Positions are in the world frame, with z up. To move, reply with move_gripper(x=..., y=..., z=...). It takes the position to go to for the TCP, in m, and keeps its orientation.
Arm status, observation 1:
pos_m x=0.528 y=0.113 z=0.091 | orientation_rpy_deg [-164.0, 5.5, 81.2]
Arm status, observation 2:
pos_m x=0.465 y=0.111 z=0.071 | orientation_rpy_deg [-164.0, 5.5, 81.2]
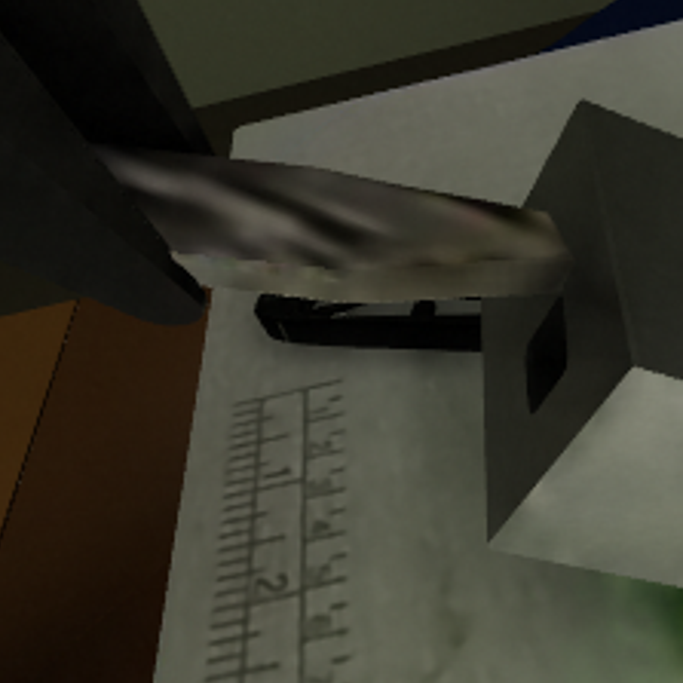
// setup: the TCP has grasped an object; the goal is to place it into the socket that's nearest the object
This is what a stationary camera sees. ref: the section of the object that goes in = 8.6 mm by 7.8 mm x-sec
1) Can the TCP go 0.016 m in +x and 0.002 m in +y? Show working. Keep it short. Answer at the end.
Now at x=0.465 y=0.111 z=0.071
Move by x=0.016 y=0.002 z=0.000
x: 0.465 + 0.016 = 0.481
y: 0.111 + 0.002 = 0.113
z: 0.071 + 0.000 = 0.071
=> move_gripper(x=0.481, y=0.113, z=0.071)
